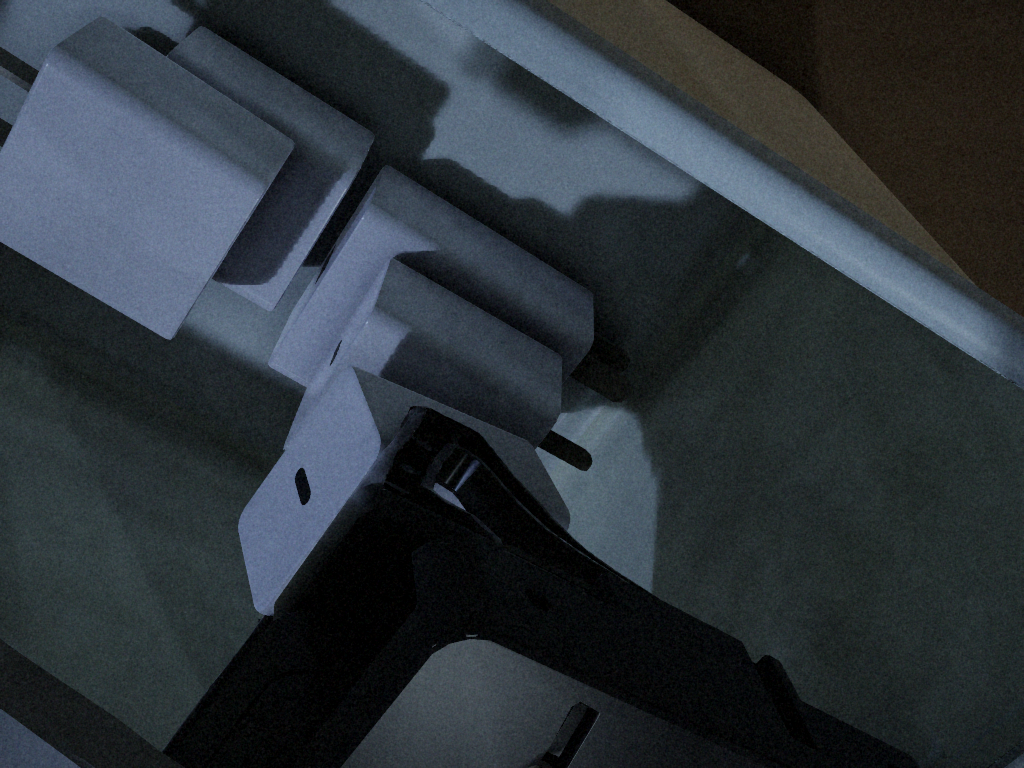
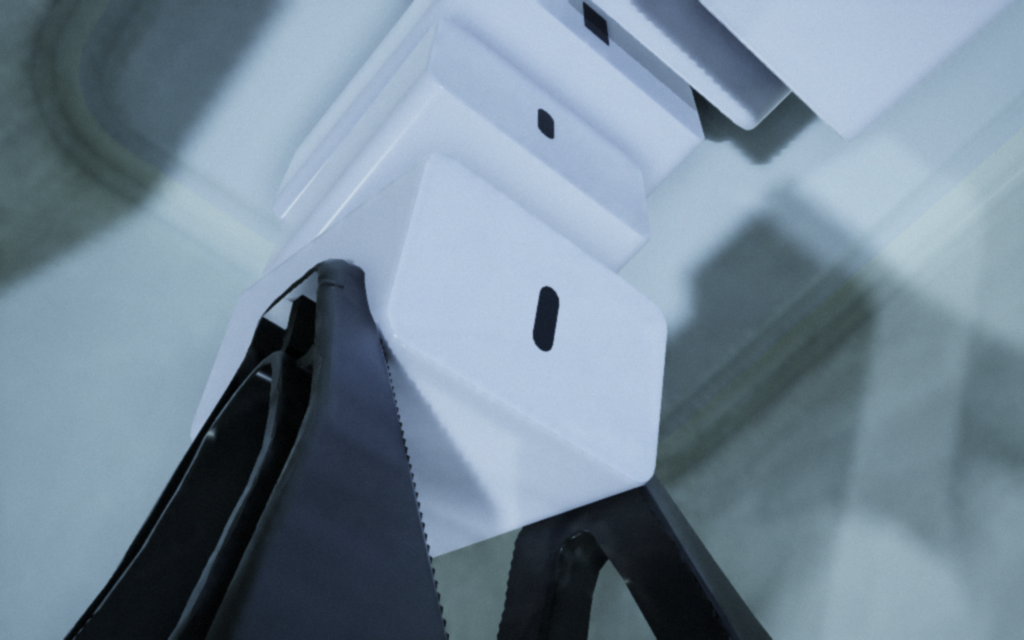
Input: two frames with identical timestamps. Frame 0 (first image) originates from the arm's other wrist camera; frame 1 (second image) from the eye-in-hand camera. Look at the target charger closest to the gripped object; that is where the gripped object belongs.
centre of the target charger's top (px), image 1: (418, 437)
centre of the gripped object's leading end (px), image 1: (385, 476)
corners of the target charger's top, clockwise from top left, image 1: (369, 313), (560, 421), (461, 547), (280, 453)
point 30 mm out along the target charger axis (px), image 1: (397, 532)
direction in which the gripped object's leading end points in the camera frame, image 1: [-0.32, -0.56, 0.76]
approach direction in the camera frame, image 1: [0.05, -0.52, 0.86]
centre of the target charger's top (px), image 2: (450, 268)
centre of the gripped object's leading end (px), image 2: (450, 295)
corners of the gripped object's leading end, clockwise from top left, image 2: (246, 283), (436, 140), (668, 307), (459, 407)
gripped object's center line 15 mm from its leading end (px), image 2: (427, 392)
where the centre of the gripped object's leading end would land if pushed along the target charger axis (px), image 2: (457, 241)
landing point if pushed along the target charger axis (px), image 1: (395, 434)

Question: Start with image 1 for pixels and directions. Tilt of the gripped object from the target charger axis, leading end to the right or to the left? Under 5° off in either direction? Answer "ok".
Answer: left

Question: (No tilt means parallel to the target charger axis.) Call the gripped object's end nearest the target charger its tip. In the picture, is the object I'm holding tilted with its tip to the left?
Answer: Yes

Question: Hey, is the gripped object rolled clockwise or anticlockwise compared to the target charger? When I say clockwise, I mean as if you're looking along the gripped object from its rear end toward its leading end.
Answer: clockwise

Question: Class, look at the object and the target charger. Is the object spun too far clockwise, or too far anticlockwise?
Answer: clockwise

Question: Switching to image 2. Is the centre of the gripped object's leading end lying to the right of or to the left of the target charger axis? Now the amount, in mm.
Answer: right, 0.4 mm

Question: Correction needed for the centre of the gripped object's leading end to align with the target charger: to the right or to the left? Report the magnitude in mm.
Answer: left, 0.4 mm
